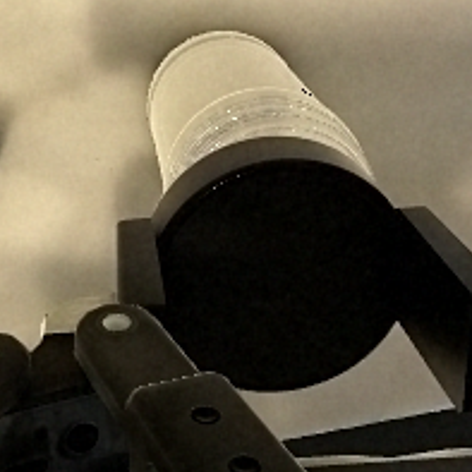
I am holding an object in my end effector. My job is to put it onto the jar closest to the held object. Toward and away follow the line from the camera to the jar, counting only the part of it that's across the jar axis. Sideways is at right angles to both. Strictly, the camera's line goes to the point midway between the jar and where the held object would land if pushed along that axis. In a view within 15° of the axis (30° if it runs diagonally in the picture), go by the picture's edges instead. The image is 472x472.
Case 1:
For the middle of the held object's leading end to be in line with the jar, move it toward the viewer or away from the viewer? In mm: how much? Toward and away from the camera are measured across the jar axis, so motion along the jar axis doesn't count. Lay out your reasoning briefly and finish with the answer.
Leading end at [268, 252], jar at [282, 223]
Gap along the axis ≈ 15.0 mm
Pushed straight on, it lands at [255, 222]
Its miss has a component of 11.6 px toward the viewer
Scale that way ≈ 4.19 px/mm
Offset = 11.6 / 4.19 = 2.8 mm
=> away, 2.8 mm

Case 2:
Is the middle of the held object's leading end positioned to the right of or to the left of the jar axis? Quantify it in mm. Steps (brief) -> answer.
Leading end at [268, 252], jar at [282, 223]
Gap along the axis ≈ 15.0 mm
Pushed straight on, it lands at [255, 222]
Its miss has a component of 23.9 px to the left
Scale that way ≈ 4.65 px/mm
Offset = 23.9 / 4.65 = 5.1 mm
=> left, 5.1 mm

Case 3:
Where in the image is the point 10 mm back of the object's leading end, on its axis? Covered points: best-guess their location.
[278, 276]

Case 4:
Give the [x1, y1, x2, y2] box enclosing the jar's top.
[182, 128, 380, 311]

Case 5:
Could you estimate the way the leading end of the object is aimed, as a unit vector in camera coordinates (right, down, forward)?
[-0.05, -0.38, 0.92]

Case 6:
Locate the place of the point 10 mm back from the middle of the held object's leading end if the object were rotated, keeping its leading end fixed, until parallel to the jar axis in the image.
[277, 274]

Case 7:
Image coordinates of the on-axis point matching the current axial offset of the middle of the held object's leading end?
[297, 252]
